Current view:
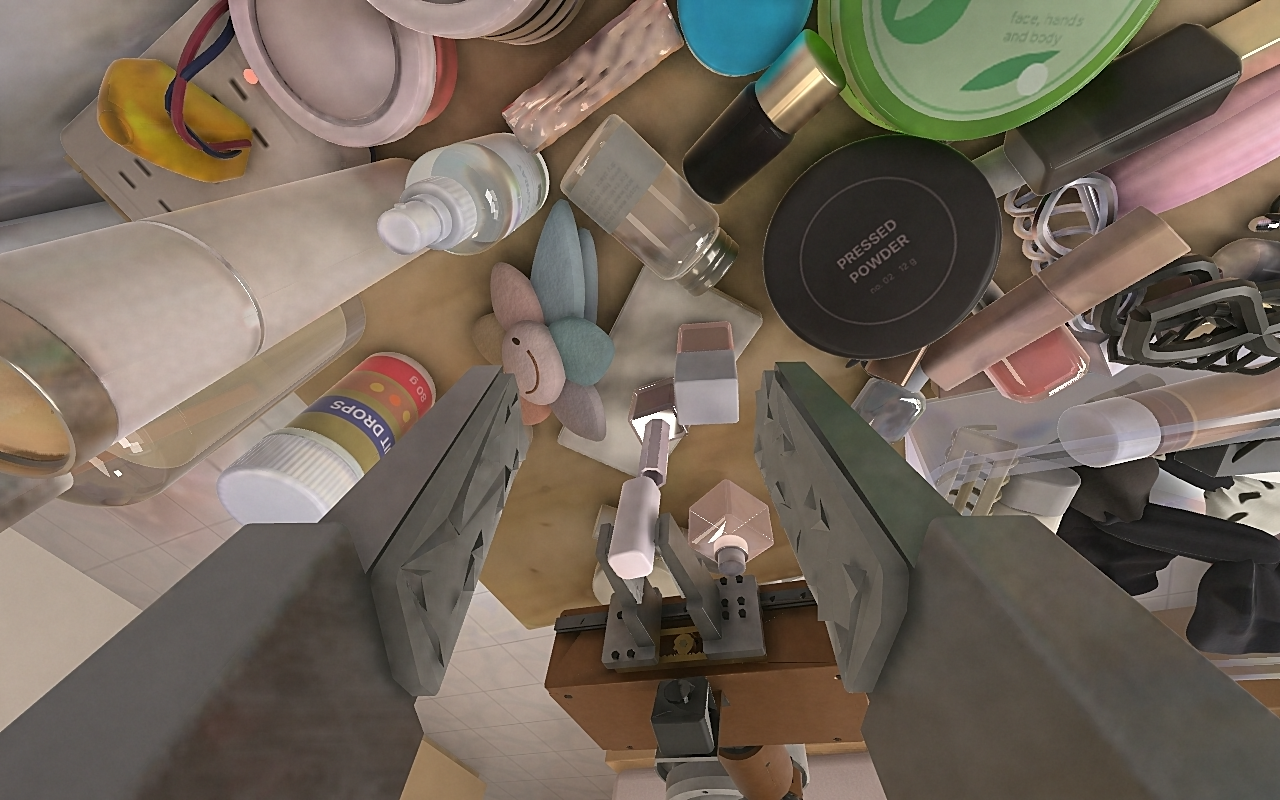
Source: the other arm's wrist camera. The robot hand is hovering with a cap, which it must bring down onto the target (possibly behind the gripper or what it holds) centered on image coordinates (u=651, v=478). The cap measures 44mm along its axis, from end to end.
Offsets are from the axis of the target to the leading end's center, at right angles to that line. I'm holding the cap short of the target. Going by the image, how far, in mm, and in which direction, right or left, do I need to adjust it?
4 mm, right
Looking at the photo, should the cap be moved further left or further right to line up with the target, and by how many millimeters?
Further right, 4 mm
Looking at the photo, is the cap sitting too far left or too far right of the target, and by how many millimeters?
Too far left, 4 mm
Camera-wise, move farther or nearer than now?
Nearer
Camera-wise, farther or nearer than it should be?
Farther
